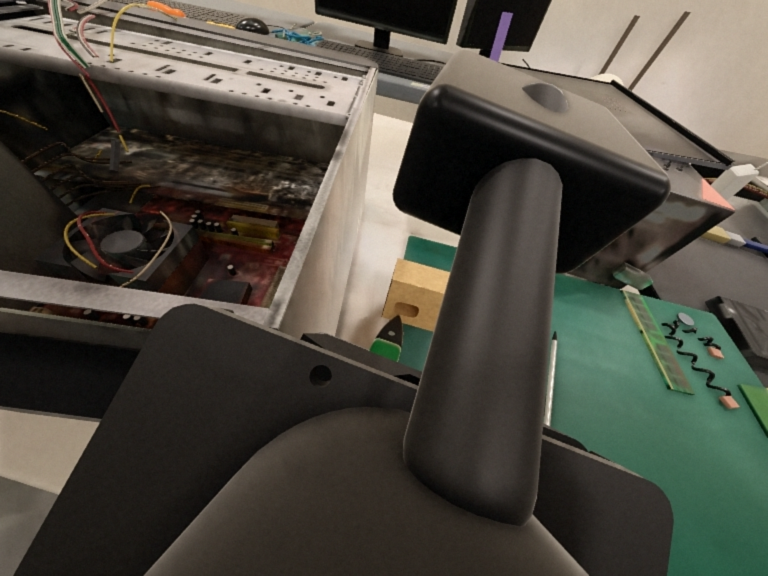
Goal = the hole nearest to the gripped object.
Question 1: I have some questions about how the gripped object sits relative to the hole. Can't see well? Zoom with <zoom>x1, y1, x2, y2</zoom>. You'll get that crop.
<zoom>350, 270, 450, 370</zoom>
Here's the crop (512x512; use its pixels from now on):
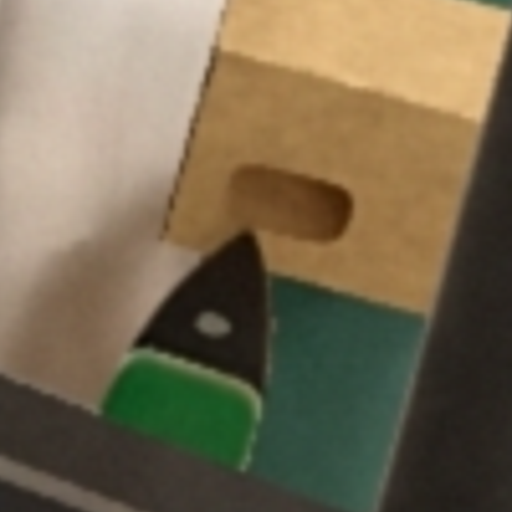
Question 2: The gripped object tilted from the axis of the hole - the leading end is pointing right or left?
Right
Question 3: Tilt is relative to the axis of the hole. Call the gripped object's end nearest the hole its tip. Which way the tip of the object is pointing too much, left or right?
It points too much to the right.
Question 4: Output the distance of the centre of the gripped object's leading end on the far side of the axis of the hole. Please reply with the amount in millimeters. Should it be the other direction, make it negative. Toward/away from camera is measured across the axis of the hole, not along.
3.1
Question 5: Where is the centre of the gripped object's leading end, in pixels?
[249, 237]
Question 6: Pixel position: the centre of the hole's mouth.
[287, 204]
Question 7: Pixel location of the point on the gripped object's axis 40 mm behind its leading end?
[185, 401]
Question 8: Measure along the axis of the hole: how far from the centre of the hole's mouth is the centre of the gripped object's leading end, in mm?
6.6 mm
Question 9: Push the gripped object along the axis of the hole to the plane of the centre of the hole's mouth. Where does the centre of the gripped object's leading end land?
[253, 213]
